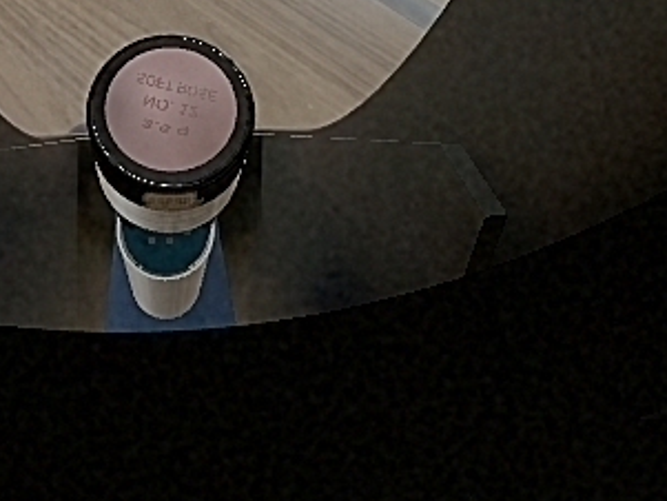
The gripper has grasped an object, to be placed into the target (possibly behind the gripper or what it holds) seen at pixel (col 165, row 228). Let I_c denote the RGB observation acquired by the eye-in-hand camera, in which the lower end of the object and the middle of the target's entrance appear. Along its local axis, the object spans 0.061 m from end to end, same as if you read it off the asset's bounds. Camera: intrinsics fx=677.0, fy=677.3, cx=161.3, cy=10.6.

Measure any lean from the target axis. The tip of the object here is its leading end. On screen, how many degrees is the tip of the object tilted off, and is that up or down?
2°, up

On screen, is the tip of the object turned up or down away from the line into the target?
up

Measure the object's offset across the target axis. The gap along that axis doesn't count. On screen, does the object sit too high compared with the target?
No

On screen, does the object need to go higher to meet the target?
Yes

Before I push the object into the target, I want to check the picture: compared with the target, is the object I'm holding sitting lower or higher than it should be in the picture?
lower
